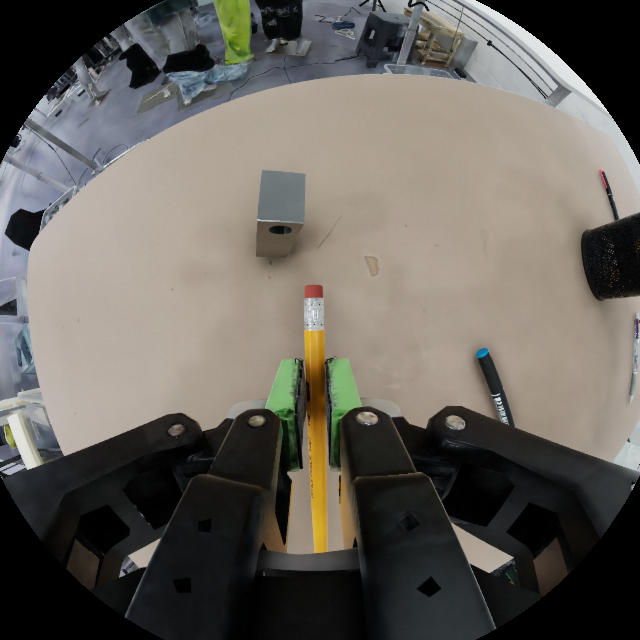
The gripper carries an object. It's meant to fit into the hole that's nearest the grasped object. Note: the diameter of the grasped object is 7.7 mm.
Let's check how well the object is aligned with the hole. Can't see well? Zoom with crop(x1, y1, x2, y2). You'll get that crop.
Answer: crop(240, 160, 460, 380)
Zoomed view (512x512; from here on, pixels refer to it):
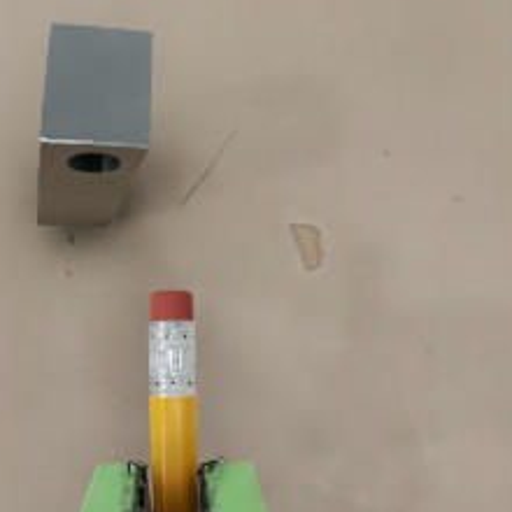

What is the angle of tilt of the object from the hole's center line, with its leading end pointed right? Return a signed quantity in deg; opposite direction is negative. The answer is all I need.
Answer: -1

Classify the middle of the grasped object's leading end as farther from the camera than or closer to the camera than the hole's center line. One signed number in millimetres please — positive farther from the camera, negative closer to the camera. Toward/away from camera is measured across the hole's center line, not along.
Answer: -7.0

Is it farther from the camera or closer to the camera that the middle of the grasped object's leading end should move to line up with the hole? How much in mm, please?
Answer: 7.0 mm farther

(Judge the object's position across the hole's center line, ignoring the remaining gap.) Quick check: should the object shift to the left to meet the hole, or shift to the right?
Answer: It should shift to the left.
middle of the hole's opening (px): (94, 163)
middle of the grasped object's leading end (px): (171, 292)
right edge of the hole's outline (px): (121, 163)
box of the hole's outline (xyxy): [66, 152, 121, 172]
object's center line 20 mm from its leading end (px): (173, 415)
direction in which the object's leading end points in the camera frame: [-0.02, -1.00, -0.03]
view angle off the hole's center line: 68°
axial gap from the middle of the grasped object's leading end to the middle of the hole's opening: 25.0 mm
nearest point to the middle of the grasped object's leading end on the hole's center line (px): (90, 298)
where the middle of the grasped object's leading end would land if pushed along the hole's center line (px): (171, 149)
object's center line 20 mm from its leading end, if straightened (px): (171, 416)
